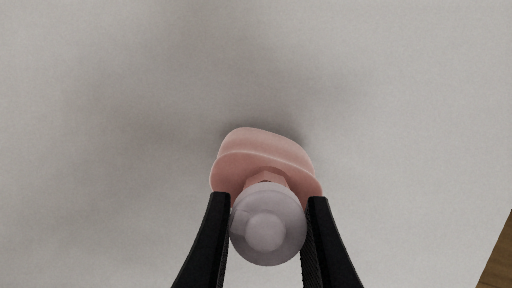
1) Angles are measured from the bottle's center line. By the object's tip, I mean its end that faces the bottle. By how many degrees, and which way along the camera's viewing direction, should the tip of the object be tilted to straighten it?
3° toward the camera
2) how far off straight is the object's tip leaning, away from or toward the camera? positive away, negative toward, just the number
+3°
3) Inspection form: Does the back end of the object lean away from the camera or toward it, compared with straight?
The back end leans 3° toward the camera.
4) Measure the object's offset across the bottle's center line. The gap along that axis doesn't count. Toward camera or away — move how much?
3 mm toward the camera.
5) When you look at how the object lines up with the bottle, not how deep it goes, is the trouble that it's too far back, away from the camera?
Yes
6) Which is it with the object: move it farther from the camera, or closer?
Move it closer to the camera, 3 mm.
